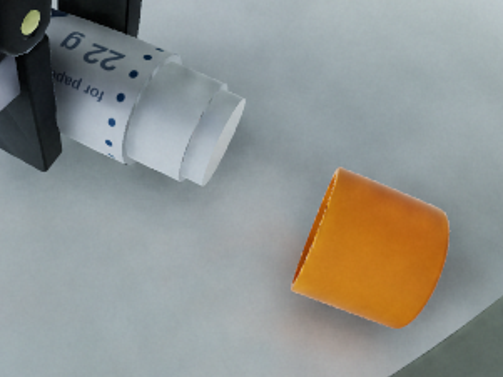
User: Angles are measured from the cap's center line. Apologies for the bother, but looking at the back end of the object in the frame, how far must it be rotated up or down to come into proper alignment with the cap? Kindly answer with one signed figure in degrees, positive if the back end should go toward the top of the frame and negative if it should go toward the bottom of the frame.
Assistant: -5.0°
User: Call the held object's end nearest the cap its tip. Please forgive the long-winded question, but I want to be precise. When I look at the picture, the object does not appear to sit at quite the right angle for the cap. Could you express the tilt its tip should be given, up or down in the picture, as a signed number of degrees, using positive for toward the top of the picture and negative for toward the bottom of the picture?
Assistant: +5.0°
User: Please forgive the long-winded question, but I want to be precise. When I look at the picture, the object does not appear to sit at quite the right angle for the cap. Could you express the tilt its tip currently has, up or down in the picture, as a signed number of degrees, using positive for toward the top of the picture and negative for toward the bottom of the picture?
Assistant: -5.0°
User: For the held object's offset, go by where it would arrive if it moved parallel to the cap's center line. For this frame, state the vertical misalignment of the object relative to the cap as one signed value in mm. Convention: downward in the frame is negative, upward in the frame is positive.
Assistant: +10 mm
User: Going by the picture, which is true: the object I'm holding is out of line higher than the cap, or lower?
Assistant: higher
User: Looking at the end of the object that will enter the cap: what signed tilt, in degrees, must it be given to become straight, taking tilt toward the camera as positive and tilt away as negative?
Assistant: 6.7°
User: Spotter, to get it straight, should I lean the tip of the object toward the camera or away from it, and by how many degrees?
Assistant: Toward the camera, 6.7°
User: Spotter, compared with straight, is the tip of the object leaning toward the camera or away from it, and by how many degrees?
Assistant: Away from the camera, 6.7°
